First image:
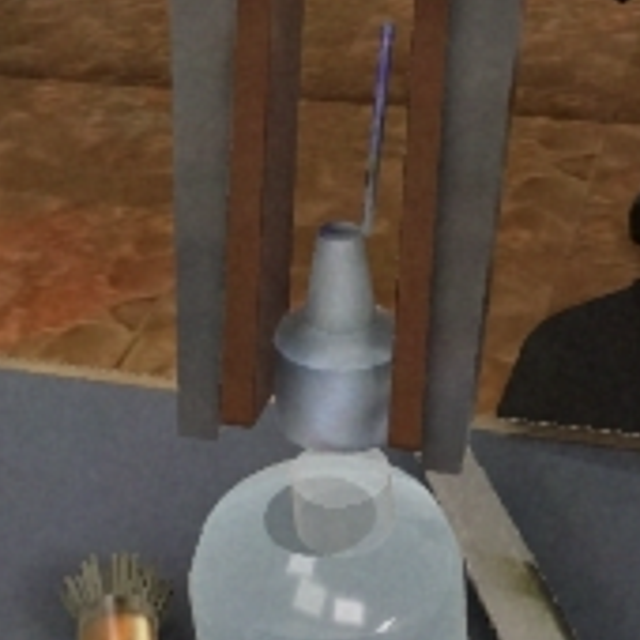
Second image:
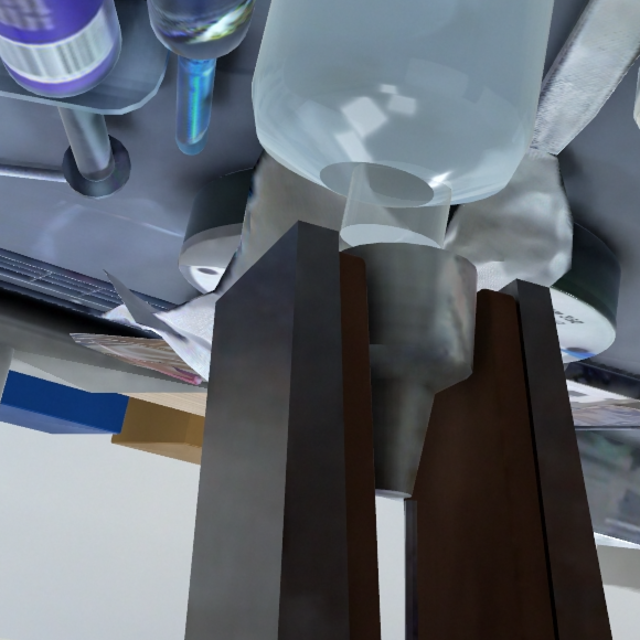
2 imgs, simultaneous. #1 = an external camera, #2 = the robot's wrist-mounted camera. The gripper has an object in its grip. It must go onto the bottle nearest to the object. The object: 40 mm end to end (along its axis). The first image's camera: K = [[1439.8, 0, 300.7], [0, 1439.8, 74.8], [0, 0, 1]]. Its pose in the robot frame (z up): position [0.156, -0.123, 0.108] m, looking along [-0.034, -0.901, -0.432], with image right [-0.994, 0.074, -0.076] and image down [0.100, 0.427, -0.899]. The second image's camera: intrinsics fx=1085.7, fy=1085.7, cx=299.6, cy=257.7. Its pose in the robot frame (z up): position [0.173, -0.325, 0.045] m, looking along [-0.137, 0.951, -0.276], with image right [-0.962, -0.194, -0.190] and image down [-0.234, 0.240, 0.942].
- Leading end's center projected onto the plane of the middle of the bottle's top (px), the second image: (410, 233)
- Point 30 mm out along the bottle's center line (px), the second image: (332, 571)
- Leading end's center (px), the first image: (340, 414)
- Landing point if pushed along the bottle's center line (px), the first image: (342, 441)
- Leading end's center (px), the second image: (404, 269)
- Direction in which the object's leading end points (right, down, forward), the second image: [0.11, -0.93, 0.35]
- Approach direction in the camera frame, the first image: [0.08, 0.90, 0.43]
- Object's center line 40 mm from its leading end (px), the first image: (339, 24)

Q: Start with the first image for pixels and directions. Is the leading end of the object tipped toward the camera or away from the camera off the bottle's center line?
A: Toward

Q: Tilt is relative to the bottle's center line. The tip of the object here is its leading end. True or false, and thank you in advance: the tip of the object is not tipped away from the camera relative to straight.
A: True

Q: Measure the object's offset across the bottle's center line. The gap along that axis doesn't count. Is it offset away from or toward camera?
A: Away

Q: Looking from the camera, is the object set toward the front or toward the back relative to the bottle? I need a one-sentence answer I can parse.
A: It is set toward the back.
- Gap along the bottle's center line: 3 mm
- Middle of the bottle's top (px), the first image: (340, 471)
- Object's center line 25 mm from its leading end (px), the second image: (381, 558)
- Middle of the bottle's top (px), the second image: (390, 243)

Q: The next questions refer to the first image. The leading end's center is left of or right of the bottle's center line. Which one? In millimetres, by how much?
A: 0 mm

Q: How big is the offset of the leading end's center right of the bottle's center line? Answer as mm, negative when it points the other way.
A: 0

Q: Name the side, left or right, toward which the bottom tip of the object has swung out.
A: left

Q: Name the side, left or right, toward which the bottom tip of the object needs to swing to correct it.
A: right
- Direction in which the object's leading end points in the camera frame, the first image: [0.01, 0.94, 0.35]

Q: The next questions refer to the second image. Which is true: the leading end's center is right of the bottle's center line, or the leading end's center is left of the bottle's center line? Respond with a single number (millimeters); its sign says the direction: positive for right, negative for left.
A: 2

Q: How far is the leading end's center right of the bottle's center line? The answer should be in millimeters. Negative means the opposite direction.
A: 2

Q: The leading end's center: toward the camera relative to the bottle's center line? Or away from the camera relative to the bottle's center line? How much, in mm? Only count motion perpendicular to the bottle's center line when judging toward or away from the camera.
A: Toward, 4 mm

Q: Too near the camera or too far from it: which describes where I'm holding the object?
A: Too near the camera.
